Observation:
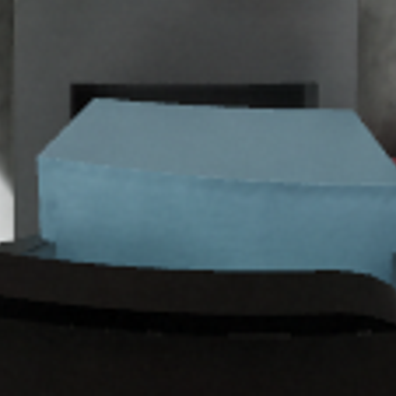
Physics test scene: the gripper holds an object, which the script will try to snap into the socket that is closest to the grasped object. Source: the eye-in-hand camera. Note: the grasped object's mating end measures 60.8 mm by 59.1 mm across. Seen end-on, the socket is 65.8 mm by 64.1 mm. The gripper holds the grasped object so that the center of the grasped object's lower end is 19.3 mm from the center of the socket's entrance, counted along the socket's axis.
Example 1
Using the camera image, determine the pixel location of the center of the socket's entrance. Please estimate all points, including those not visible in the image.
[197, 200]
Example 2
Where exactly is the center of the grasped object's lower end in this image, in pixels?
[219, 222]
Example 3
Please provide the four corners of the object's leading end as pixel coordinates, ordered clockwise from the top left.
[95, 97], [353, 107], [340, 328], [91, 318]
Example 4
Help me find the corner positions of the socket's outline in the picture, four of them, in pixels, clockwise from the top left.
[71, 82], [318, 79], [312, 294], [72, 313]
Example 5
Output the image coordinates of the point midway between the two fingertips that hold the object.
[215, 244]
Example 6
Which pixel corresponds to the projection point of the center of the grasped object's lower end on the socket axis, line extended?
[217, 223]
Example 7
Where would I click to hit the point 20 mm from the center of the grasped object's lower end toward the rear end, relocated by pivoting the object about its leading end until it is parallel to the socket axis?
[245, 249]
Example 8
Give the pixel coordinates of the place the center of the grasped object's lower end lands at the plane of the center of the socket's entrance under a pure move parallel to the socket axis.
[199, 199]
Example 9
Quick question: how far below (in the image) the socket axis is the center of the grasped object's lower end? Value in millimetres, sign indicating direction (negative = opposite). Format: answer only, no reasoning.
0
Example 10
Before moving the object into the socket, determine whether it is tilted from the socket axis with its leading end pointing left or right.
right
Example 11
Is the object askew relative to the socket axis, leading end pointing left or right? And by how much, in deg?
16.4° right
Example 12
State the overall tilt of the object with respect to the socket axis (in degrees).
16.4
